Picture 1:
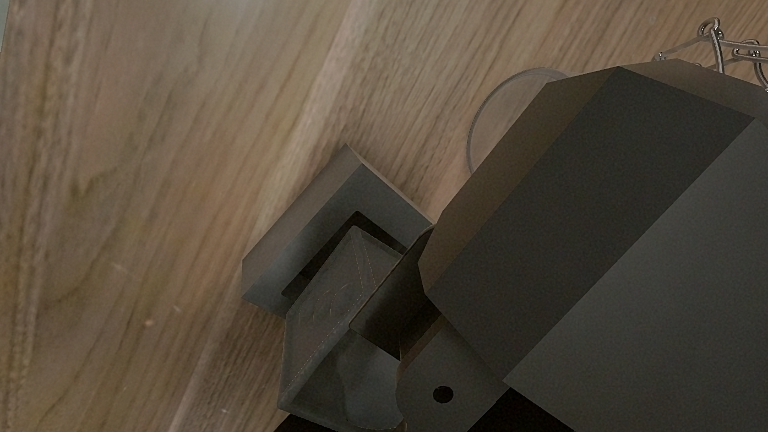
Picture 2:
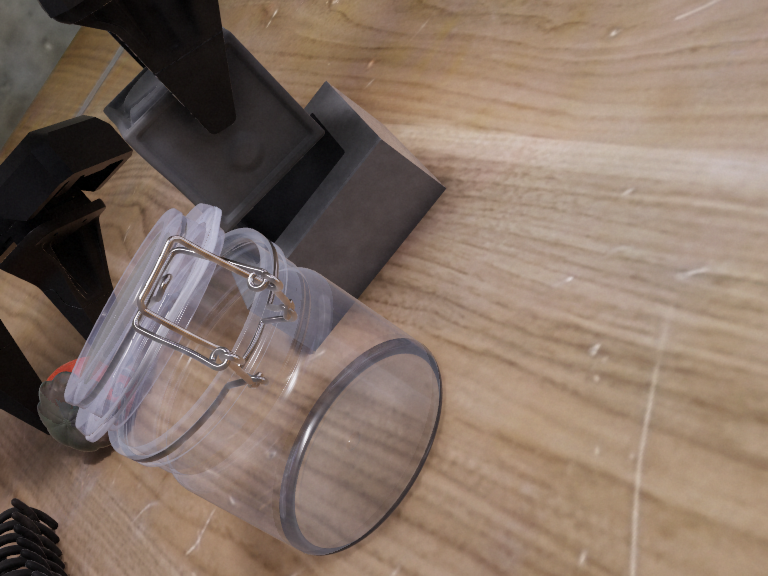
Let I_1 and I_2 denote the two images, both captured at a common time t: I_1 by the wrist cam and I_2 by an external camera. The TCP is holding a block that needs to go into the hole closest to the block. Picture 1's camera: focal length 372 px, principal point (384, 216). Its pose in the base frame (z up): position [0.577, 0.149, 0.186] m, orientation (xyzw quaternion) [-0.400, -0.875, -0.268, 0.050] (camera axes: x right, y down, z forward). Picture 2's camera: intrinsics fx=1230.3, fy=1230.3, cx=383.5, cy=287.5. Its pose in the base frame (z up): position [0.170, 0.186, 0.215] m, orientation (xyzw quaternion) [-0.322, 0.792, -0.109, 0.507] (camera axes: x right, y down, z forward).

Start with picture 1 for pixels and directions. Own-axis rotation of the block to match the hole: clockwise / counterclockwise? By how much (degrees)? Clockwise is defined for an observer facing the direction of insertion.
clockwise, 6°
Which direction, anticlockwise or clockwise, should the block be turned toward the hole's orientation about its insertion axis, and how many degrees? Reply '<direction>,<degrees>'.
clockwise,6
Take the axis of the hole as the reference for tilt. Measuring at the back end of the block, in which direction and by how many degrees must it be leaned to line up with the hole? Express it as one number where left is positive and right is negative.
-5°
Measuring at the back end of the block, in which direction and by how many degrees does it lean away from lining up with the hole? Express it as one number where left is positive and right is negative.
+5°
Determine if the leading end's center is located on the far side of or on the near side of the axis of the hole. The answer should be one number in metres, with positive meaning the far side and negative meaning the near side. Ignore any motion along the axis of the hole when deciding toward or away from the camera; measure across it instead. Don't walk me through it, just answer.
+0.001
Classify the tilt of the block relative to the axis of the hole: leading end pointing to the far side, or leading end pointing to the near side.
far side
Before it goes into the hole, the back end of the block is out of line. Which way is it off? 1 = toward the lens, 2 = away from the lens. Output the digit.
1
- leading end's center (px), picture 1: (366, 296)
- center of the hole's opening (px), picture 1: (359, 279)
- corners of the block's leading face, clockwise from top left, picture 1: (353, 223), (442, 280), (377, 358), (285, 313)
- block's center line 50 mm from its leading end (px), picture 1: (384, 373)
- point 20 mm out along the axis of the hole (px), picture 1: (369, 303)
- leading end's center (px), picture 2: (258, 168)
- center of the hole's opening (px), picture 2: (285, 185)
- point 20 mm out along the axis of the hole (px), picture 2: (246, 158)
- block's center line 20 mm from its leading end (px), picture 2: (224, 134)
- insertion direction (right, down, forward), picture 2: [0.73, 0.50, 0.46]
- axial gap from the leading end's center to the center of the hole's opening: 0.013 m
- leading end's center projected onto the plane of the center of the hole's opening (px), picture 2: (284, 186)
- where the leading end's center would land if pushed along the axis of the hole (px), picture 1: (359, 280)
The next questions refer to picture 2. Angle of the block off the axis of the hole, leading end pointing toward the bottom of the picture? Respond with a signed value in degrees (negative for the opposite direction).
+9
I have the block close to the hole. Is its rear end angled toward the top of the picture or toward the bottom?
Top
